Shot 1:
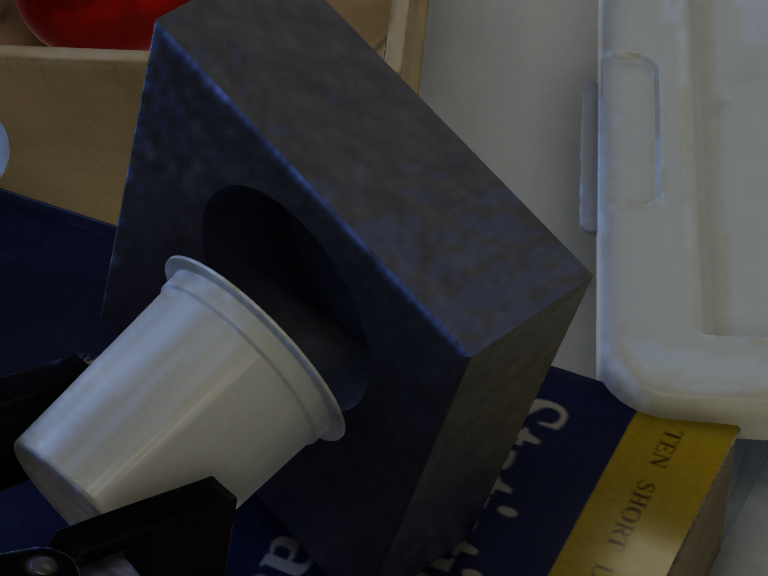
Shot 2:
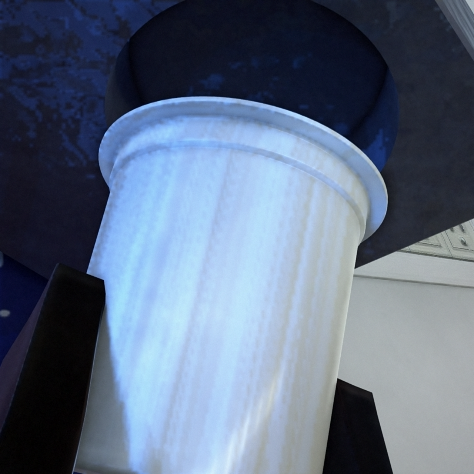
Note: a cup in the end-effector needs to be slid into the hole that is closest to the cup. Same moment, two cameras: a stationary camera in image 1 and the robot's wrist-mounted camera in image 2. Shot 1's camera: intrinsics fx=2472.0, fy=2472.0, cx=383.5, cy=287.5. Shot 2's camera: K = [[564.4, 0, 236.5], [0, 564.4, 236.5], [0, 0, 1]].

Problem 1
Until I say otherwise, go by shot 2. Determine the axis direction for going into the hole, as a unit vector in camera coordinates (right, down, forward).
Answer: [0.09, -0.75, 0.66]

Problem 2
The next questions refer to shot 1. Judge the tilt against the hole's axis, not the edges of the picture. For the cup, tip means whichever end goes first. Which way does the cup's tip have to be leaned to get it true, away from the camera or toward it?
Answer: Away

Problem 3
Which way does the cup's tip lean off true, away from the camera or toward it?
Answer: Toward

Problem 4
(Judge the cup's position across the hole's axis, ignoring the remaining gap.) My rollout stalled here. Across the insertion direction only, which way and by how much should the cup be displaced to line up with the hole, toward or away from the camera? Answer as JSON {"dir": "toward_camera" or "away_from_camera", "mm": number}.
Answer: {"dir": "toward_camera", "mm": 2.6}

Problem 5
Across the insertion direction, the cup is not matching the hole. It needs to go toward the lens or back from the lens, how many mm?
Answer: Toward the lens, 2.6 mm.

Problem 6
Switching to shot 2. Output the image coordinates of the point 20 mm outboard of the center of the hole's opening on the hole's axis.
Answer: (239, 216)

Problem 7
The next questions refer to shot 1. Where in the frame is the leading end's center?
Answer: (255, 347)

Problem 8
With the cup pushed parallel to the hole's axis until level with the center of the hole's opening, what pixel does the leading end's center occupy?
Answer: (291, 325)

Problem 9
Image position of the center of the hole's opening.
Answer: (283, 300)

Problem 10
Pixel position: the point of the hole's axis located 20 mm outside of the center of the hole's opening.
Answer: (203, 349)

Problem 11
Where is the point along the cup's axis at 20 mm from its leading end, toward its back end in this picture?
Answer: (182, 418)

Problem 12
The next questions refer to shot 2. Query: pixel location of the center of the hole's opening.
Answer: (249, 132)

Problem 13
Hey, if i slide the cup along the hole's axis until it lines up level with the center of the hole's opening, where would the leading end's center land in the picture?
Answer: (244, 157)

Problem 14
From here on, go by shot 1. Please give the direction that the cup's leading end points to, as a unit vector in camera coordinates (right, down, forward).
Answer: [0.68, -0.67, 0.30]

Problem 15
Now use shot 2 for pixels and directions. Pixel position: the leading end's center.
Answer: (240, 192)

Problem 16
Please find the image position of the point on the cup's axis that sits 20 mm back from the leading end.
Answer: (214, 303)

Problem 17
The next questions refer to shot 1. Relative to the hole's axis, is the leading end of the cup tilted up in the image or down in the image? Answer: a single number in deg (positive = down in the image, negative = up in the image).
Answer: -11.7
